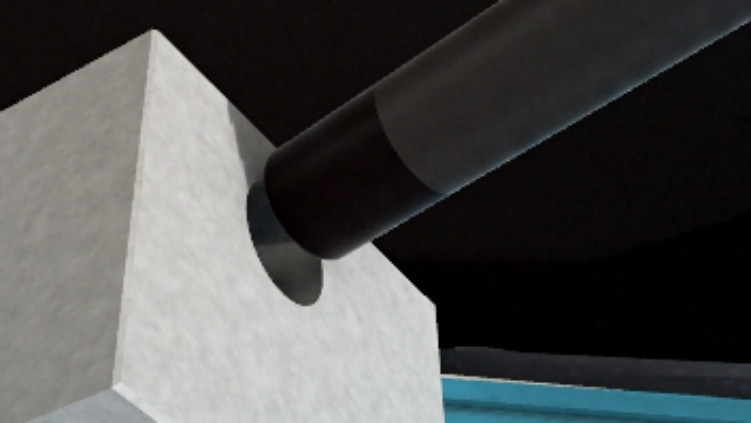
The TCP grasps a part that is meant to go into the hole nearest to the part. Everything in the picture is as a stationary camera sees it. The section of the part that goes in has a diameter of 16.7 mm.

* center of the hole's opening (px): (285, 242)
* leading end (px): (302, 207)
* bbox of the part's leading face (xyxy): [259, 152, 343, 263]
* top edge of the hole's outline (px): (258, 180)
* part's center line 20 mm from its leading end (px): (422, 132)
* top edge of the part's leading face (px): (270, 153)
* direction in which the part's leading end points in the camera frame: [-0.70, 0.50, 0.51]
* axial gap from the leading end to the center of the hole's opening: 2.8 mm
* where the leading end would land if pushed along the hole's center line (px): (284, 215)
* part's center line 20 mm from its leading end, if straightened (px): (435, 148)
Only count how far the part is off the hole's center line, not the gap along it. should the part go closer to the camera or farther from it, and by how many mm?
closer to the camera, 3.1 mm
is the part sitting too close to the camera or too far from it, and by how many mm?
too far from the camera, 3.1 mm
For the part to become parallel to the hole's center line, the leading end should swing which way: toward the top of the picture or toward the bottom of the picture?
up
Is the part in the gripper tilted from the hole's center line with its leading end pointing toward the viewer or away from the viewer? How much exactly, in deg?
3° away
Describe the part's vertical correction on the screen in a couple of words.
Move it down
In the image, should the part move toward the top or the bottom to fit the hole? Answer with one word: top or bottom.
bottom
